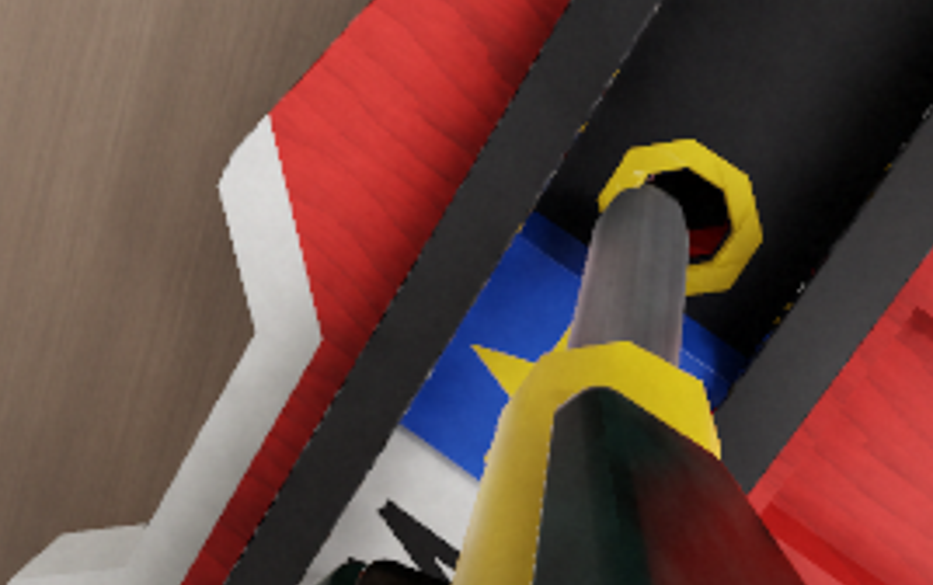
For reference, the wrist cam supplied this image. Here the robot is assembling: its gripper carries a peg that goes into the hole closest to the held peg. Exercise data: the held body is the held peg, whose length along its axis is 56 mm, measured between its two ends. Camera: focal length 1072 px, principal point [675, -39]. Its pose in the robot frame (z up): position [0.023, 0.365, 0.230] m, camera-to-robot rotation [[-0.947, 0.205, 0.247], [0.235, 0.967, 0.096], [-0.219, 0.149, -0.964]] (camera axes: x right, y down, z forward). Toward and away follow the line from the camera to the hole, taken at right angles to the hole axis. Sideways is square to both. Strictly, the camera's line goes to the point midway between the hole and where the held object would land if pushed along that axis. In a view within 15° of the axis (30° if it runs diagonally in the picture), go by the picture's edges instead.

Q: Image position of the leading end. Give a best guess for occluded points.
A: [645, 214]
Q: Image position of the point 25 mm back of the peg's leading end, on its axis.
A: [618, 382]
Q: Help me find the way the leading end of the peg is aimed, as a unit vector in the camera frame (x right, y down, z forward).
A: [0.06, -0.33, 0.94]
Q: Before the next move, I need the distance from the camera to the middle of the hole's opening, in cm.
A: 12.5 cm
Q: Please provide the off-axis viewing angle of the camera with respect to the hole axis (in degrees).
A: 25°
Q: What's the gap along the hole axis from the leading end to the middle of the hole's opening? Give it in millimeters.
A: 10.0 mm
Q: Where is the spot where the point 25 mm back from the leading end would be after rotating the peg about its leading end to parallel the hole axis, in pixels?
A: [570, 329]
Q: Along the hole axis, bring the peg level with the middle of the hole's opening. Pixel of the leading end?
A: [666, 181]
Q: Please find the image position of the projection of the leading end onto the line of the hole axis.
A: [658, 255]
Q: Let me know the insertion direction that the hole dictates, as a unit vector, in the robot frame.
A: [0.00, 0.00, -1.00]
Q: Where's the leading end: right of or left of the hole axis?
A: left
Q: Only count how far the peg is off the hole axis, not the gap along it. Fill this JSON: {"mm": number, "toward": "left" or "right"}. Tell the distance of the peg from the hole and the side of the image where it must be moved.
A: {"mm": 3.4, "toward": "right"}
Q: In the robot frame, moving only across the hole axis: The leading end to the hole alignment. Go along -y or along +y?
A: +y
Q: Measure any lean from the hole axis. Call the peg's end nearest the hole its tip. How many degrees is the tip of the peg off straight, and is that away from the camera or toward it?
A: 5°, toward the camera
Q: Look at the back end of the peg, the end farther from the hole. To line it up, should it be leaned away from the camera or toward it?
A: Toward it
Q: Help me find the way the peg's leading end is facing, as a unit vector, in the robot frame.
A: [0.11, -0.22, -0.97]
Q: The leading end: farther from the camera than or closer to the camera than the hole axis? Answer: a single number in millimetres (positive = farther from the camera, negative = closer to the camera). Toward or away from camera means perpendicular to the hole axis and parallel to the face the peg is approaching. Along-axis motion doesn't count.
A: -3.1
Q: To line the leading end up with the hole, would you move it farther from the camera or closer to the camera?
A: farther
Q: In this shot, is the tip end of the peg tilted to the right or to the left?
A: It's tilted to the left.
